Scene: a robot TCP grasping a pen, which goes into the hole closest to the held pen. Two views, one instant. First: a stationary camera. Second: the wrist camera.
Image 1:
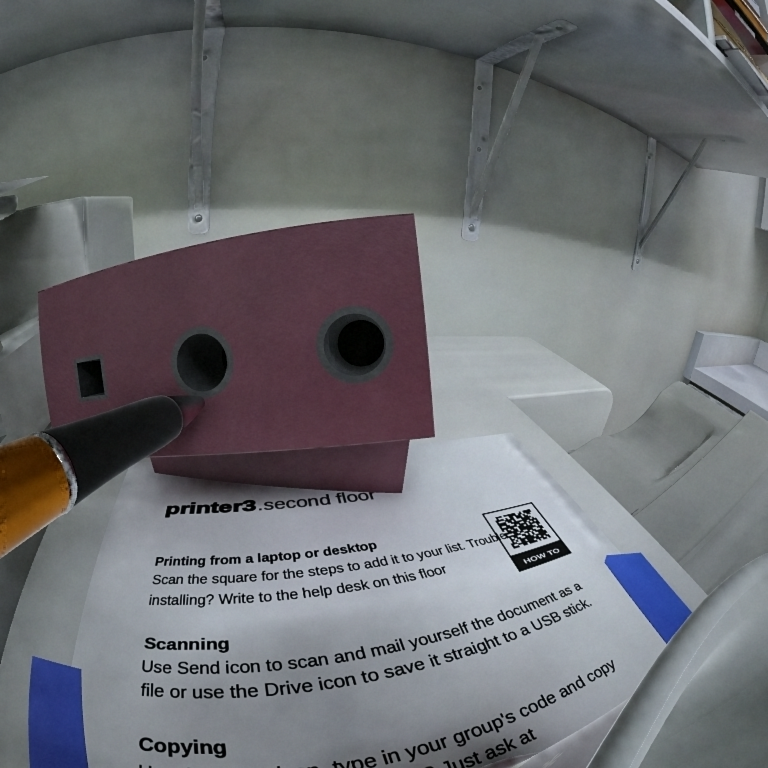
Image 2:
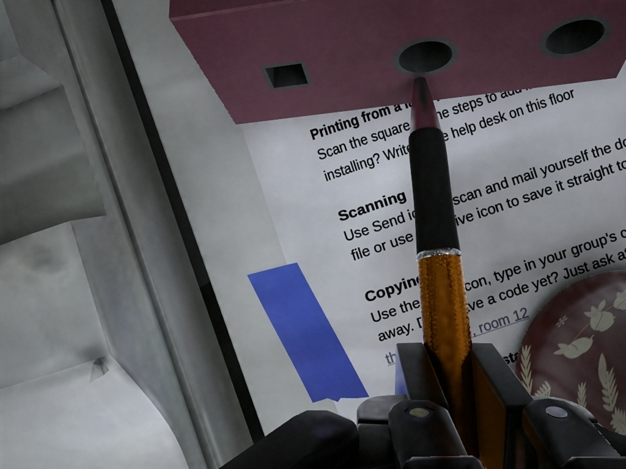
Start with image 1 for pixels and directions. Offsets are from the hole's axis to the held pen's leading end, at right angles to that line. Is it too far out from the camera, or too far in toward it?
Too far out from the camera, 3.1 mm.

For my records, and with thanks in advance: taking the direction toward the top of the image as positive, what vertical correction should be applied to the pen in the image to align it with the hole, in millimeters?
+9.9 mm

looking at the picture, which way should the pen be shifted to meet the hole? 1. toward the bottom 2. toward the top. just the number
2

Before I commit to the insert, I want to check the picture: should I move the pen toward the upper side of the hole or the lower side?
Move it toward the upper side in the picture.
